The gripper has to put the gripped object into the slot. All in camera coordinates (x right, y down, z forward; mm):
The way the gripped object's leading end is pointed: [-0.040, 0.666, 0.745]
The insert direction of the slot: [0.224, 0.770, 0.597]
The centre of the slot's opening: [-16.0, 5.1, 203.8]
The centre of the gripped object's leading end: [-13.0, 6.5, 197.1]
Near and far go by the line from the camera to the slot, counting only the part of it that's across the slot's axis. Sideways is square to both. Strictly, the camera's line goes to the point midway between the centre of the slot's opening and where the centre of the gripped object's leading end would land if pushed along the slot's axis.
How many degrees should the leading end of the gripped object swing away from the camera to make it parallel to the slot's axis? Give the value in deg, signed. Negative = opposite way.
-14
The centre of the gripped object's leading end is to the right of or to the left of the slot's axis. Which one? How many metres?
Right, 0.0019 m
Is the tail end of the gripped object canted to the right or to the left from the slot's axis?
Right
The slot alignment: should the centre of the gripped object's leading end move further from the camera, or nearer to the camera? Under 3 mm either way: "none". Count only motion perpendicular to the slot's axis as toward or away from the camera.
Further
